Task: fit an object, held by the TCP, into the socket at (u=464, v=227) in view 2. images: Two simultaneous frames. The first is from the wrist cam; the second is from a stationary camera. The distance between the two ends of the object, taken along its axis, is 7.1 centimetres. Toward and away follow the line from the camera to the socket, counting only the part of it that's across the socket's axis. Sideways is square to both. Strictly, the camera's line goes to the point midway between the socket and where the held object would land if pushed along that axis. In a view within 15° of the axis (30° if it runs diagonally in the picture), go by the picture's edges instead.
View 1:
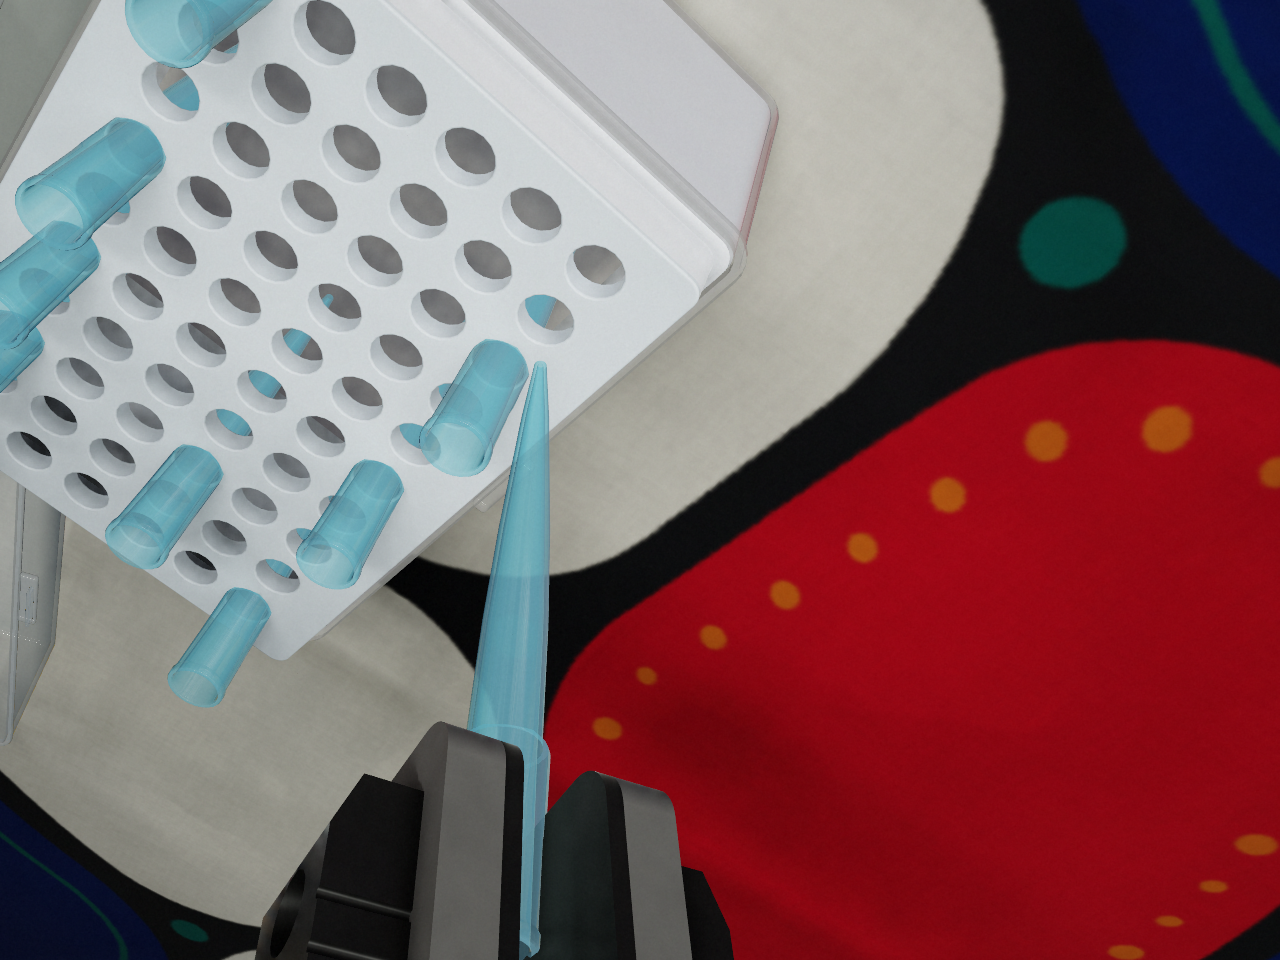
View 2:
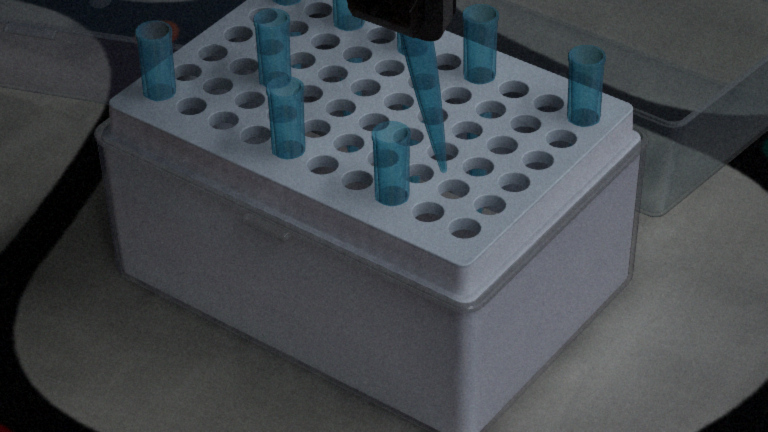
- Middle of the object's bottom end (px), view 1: (540, 365)
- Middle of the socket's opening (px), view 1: (594, 273)
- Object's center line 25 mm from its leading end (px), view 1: (524, 524)
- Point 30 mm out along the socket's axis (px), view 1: (529, 408)
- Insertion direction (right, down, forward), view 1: [0.21, -0.61, 0.76]
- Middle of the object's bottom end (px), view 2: (443, 170)
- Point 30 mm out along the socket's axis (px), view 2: (465, 126)
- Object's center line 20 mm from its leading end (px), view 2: (432, 114)
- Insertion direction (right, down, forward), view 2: [0.02, 0.77, 0.64]
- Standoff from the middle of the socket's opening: 15.1 mm
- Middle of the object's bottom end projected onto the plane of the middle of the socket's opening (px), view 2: (443, 220)
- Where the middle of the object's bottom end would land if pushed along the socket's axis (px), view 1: (571, 301)
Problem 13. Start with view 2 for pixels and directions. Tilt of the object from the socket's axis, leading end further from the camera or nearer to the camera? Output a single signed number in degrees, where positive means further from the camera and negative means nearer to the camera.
12
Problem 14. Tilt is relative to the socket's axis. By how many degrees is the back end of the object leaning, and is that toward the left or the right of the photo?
7°, toward the left.
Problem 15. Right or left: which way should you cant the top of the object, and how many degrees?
Right, 7 degrees
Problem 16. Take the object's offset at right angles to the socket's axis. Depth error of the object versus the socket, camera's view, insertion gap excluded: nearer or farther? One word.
farther
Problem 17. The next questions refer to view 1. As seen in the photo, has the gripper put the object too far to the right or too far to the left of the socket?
It has put it too far to the left.
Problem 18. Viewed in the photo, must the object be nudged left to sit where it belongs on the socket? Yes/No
No
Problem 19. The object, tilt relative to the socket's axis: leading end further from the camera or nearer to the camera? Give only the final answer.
Nearer
